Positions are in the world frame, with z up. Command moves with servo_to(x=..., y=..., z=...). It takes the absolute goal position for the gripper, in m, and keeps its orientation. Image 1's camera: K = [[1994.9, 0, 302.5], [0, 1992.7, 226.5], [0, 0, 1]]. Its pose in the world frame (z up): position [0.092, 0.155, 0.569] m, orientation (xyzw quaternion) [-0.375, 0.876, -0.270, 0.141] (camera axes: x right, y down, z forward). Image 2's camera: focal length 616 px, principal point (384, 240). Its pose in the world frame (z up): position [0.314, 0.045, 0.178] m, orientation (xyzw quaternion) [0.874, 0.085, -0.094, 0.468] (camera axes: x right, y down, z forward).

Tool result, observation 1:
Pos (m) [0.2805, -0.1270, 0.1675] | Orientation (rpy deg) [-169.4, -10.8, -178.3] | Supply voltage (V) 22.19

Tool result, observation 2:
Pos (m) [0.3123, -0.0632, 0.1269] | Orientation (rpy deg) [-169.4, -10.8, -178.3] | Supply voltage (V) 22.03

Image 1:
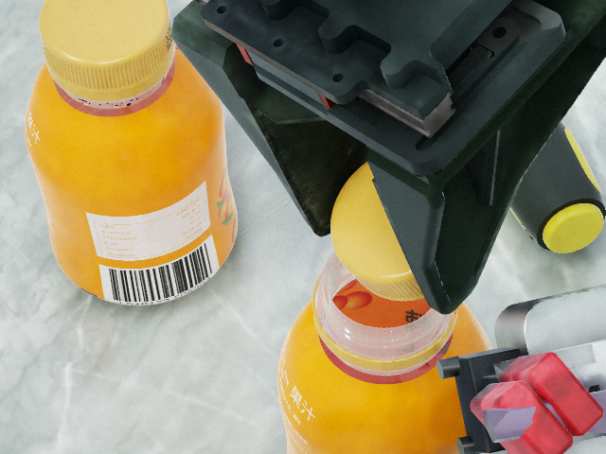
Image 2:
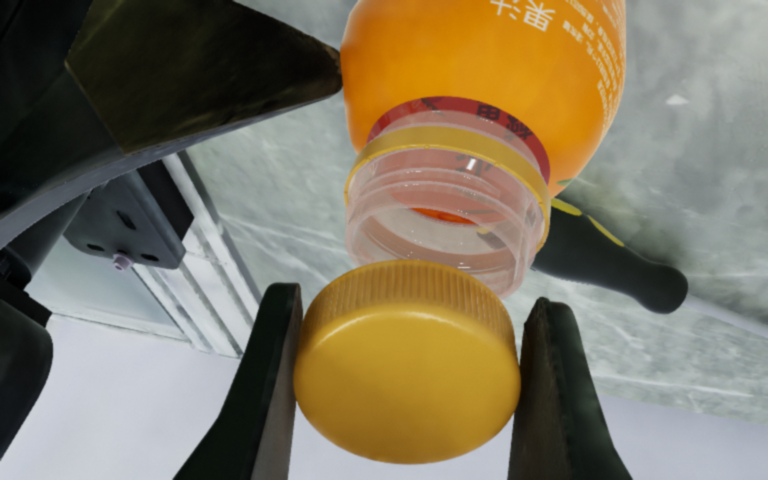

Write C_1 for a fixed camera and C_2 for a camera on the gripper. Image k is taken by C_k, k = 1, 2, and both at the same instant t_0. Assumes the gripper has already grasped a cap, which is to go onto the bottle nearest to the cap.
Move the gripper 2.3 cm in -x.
servo_to(x=0.2893, y=-0.0632, z=0.1269)

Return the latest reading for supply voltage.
22.03 V

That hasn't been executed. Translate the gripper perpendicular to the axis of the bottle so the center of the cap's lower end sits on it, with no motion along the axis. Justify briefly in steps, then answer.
Now at [0.3123, -0.0632, 0.1269]
Move by [0.0009, 0.0108, 0.0000]
x: 0.3123 + 0.0009 = 0.3132
y: -0.0632 + 0.0108 = -0.0524
z: 0.1269 + 0.0000 = 0.1269
Answer: servo_to(x=0.3132, y=-0.0524, z=0.1269)
